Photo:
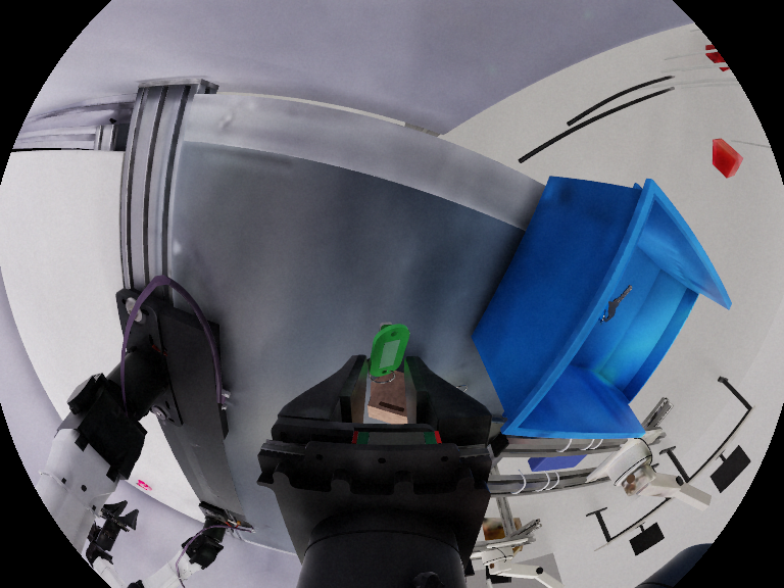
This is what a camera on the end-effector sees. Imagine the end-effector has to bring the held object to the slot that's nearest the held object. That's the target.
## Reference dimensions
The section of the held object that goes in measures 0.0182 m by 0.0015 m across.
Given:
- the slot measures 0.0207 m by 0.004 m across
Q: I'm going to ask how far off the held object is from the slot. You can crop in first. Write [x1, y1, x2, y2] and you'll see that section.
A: [310, 320, 440, 450]
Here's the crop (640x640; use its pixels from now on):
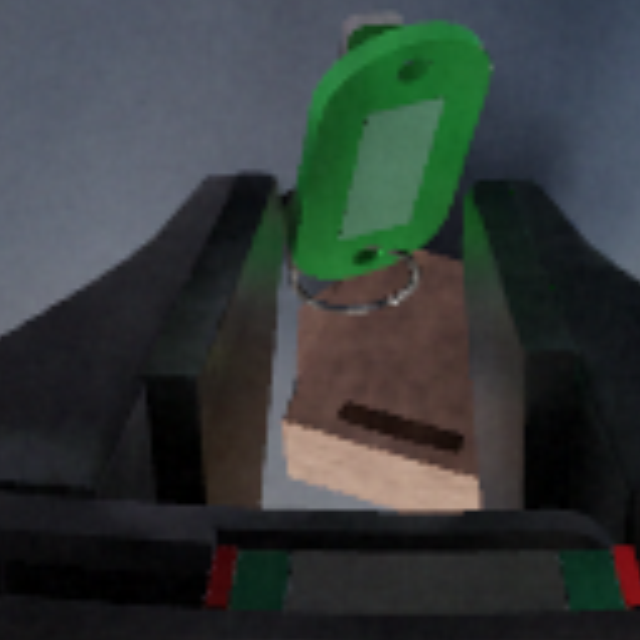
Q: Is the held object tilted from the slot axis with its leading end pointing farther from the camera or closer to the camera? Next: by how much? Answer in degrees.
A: closer, 1.4 degrees
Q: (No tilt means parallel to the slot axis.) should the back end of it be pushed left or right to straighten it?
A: left
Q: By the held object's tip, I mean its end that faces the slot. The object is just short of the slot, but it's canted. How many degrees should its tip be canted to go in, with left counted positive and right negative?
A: -7.3°
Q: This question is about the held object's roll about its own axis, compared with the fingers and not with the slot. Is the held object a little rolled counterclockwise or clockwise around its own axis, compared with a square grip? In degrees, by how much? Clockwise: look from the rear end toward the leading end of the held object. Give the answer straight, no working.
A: counterclockwise, 4.1 degrees
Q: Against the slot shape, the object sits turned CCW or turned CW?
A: CCW
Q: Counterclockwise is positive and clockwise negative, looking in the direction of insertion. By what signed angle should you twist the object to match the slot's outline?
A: -22.3°
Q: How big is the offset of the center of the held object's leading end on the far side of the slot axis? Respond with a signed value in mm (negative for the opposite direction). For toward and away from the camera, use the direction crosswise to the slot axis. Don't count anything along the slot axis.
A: 4.5
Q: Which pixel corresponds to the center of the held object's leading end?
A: [347, 311]
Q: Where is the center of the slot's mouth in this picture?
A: [400, 428]
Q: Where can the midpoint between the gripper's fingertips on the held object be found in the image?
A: [373, 279]
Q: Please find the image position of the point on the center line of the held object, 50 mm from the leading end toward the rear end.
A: [395, 95]
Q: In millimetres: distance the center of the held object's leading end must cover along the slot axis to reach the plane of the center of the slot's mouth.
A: 31.6 mm
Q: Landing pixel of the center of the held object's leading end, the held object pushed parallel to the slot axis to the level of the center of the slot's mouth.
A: [351, 403]
